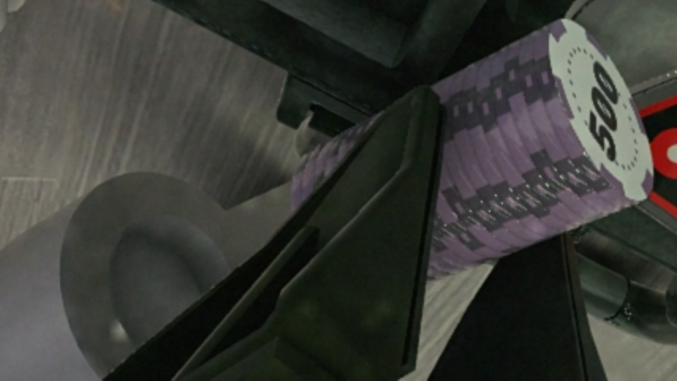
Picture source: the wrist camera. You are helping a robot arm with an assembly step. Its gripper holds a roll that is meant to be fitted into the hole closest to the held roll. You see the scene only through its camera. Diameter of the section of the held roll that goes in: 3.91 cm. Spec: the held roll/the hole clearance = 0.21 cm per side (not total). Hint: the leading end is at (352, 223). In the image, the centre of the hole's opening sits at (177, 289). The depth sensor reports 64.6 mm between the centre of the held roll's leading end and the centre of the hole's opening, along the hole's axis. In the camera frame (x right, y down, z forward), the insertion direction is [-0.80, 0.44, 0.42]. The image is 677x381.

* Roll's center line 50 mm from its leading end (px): (532, 139)
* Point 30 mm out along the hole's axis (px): (256, 248)
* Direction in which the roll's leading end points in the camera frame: [-0.79, 0.41, 0.46]
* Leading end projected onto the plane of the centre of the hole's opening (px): (165, 316)
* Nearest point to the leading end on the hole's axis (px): (359, 195)
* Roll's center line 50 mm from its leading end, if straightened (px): (533, 132)
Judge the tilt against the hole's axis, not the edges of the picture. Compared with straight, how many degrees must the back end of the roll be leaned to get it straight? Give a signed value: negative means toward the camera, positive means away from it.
+3°
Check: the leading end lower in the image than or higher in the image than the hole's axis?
Lower
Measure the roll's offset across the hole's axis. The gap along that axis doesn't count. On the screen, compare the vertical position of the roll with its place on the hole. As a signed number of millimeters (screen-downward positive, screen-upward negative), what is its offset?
+4.9 mm
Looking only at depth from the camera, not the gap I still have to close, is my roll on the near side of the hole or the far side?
It's on the near side.
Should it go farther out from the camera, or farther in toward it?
Farther out from the camera, 7.7 mm.
